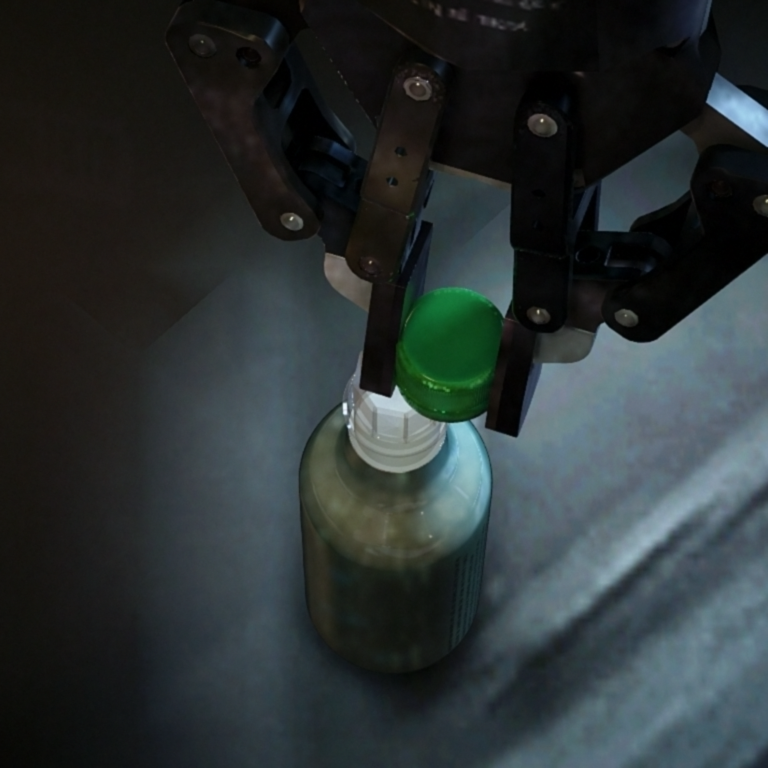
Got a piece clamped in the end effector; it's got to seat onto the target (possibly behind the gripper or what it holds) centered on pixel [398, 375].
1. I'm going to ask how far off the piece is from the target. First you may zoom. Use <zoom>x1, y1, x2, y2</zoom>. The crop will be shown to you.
<zoom>350, 220, 660, 530</zoom>
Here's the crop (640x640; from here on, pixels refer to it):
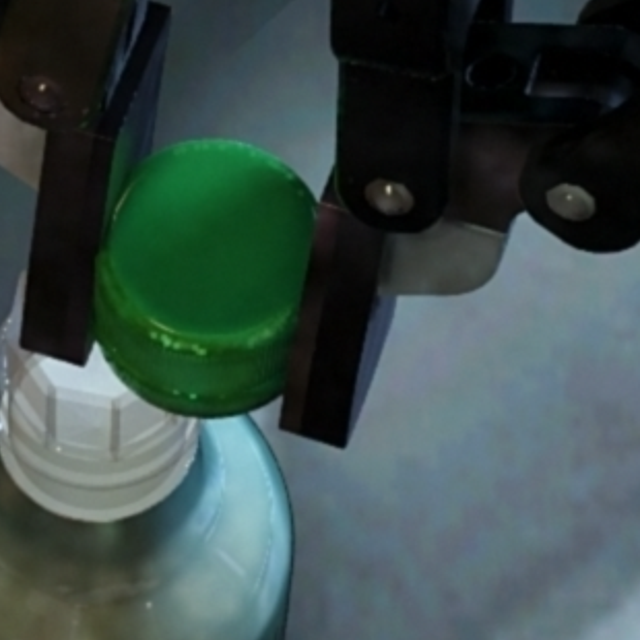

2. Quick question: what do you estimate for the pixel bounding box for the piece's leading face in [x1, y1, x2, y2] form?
[92, 205, 324, 420]

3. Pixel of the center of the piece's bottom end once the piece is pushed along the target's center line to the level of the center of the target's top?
(206, 336)

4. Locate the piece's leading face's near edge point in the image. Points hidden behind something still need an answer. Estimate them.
(203, 420)

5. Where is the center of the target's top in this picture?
(99, 321)

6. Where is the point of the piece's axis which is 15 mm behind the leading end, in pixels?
(211, 258)

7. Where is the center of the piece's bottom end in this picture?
(208, 312)

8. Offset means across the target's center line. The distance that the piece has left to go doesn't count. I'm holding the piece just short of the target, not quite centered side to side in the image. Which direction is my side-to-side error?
Rightward.

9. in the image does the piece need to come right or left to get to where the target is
left

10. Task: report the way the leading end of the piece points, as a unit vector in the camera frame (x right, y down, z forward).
[0.00, 0.37, 0.93]

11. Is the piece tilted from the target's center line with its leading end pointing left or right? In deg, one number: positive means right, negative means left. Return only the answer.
0

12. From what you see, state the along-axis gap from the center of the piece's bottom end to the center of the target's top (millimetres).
6.9 mm

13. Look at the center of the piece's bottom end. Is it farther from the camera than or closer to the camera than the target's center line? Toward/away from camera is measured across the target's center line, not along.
Closer

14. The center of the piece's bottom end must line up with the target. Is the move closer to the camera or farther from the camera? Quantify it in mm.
Farther, 1.1 mm

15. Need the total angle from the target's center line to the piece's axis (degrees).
0 degrees
